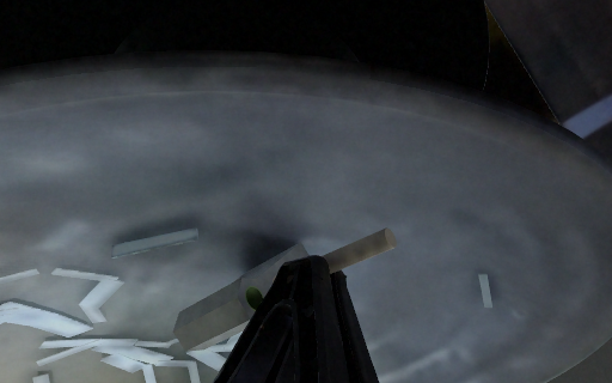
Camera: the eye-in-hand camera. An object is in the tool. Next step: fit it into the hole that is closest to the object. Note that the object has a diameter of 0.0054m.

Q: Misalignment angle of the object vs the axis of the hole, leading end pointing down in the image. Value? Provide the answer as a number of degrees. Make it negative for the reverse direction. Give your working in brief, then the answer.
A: Leading end at (278, 285)
30 mm back along its center line: (365, 247)
If it were straight, that would be at (362, 241)
The difference has a component of 6.9 px down in the image
At about 3.98 px/mm, that's 6.9 / 3.98 = 1.7 mm
Its back end leans asin(1.7 / 30) = 3° that way, so its leading end points up in the image
=> -3
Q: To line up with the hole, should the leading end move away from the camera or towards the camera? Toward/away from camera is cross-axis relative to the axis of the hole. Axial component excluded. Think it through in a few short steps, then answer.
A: Leading end at (278, 285), hole at (254, 298)
Gap along the axis ≈ 12.6 mm
Pushed straight in, it lands at (248, 300)
Its miss has a component of 7.1 px towards the camera
Scale that way ≈ 2.21 px/mm
Offset = 7.1 / 2.21 = 3.2 mm
=> Away
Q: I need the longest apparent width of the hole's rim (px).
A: 24
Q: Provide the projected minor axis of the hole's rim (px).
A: 15
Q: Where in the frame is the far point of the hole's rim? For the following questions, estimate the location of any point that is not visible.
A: (261, 294)
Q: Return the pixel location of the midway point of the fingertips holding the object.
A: (312, 266)
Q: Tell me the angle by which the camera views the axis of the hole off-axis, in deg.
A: 50
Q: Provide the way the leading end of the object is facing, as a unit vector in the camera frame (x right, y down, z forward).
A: [-0.77, 0.41, 0.49]
